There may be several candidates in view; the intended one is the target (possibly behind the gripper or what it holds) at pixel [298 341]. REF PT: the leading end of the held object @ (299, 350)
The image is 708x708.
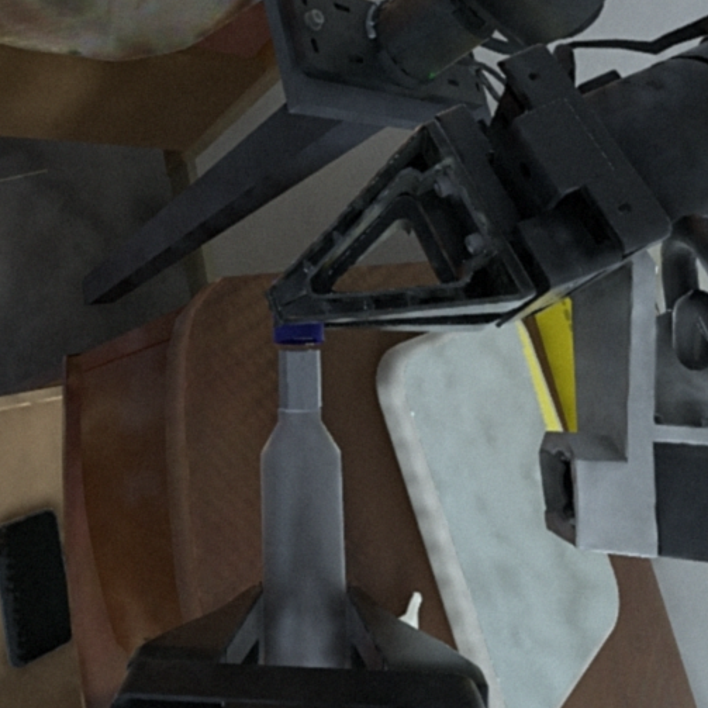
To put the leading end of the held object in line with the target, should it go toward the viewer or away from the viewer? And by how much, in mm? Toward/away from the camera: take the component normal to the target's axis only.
Hard to tell from this view: somewhere between 3.0 mm toward and 13.0 mm away. A closer look or another angle would help.
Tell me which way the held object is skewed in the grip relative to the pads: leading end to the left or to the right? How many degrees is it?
left, 1°
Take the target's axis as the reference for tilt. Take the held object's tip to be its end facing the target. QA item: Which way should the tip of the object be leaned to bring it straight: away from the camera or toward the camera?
The tip should be leaned 9° away from the camera.
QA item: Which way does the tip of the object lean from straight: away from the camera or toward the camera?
The tip leans 9° toward the camera.
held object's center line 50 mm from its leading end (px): (303, 508)
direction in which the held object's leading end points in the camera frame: [-0.02, -0.99, 0.12]
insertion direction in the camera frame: [-0.02, -0.96, 0.28]
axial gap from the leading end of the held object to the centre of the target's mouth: 4.1 mm
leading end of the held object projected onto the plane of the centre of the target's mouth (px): (298, 337)
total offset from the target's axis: 10.0 mm
